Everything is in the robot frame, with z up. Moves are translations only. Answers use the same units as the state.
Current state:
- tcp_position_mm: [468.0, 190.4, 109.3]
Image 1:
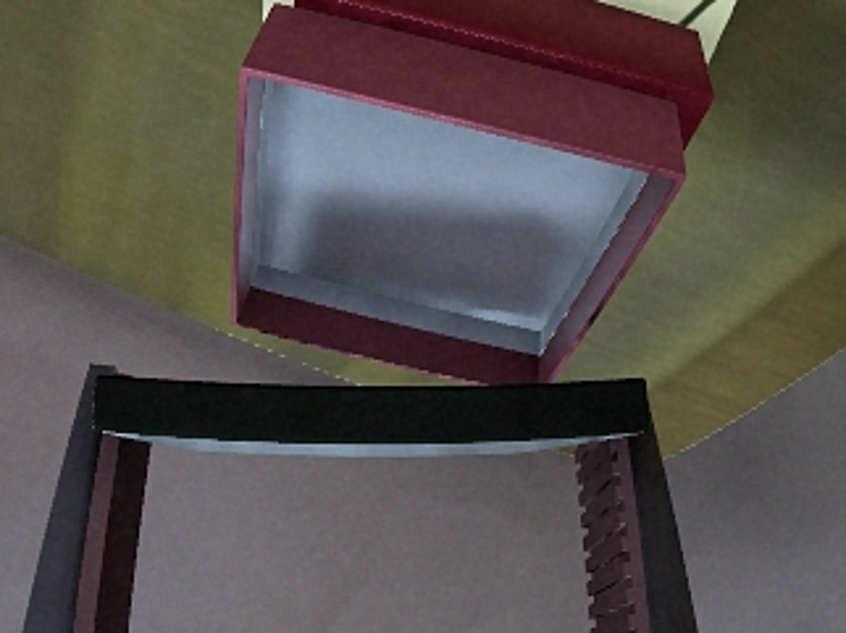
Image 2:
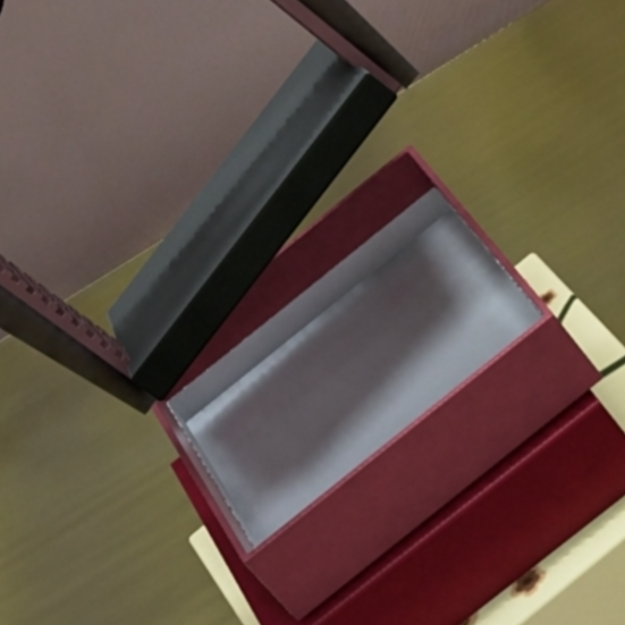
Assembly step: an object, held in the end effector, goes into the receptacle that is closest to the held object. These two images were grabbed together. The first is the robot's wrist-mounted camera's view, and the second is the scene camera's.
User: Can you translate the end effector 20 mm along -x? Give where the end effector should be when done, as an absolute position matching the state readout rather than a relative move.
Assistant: [448.0, 190.4, 109.3]
